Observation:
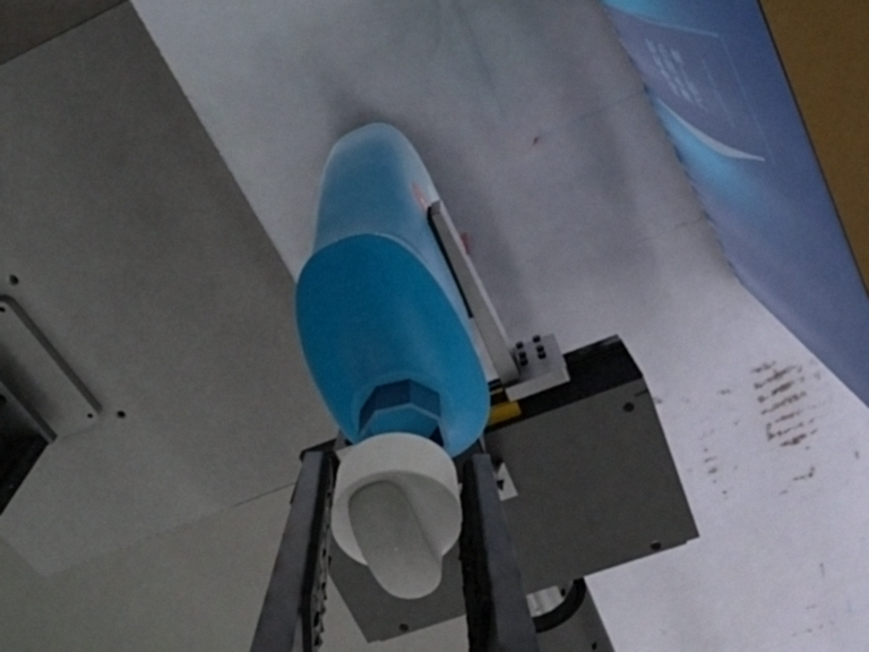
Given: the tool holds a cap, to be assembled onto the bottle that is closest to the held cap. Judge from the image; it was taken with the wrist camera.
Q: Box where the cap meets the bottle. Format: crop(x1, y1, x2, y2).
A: crop(250, 270, 550, 570)
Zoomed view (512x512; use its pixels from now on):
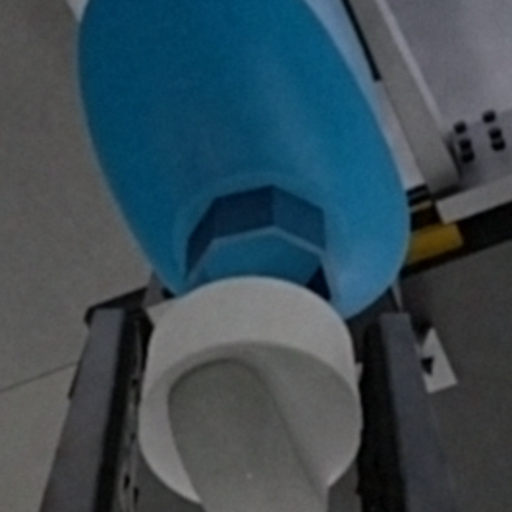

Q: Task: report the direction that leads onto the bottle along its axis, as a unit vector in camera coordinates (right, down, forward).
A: [-0.05, -0.48, 0.87]

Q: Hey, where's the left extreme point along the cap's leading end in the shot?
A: (148, 360)

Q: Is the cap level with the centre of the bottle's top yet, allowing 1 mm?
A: No

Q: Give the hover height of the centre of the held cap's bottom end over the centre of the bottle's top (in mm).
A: 19.3 mm

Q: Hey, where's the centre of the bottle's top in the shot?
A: (262, 290)

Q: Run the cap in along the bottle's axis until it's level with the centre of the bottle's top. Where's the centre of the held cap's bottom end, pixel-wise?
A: (250, 282)

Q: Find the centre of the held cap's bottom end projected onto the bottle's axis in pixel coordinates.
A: (264, 367)

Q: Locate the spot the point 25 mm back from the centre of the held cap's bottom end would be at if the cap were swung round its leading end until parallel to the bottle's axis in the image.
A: (251, 481)

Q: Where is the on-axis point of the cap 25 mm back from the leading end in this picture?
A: (250, 480)

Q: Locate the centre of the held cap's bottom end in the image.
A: (250, 359)

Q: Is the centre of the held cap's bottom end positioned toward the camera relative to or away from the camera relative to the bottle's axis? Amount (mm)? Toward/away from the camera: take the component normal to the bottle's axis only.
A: Toward, 1.7 mm
